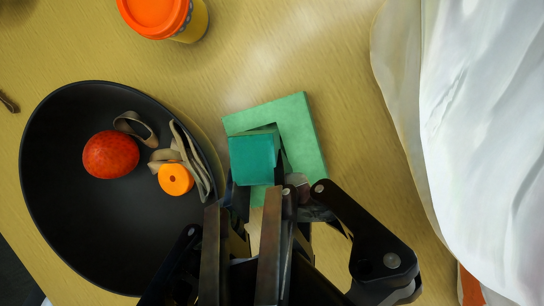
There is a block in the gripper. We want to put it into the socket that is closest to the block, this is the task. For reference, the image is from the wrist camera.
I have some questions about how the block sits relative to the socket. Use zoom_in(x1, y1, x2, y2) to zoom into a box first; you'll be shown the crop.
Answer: zoom_in(210, 90, 330, 210)
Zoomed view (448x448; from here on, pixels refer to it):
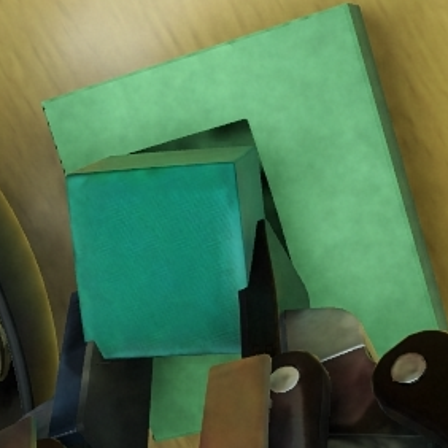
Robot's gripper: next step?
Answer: Roll the block 11.7° counterclockwise, as seen from its back end. Then push it straight in.
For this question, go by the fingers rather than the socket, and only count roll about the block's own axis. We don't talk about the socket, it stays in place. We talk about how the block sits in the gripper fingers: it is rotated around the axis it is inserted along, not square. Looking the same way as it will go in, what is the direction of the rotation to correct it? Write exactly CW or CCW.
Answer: CCW
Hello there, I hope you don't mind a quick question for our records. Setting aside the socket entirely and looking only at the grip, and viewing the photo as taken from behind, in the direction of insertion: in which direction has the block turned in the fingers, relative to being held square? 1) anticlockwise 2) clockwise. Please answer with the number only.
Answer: 2
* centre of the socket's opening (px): (197, 226)
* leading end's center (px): (190, 235)
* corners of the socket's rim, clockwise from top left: (95, 162), (248, 117), (301, 291), (150, 328)
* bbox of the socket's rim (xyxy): [95, 117, 301, 328]
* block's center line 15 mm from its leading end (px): (170, 253)
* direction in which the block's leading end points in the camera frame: [0.21, -0.22, 0.95]
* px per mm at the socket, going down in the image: 4.8
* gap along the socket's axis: 6.4 mm
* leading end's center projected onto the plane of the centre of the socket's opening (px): (198, 229)
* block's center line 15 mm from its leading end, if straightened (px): (170, 253)
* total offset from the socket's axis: 0.6 mm
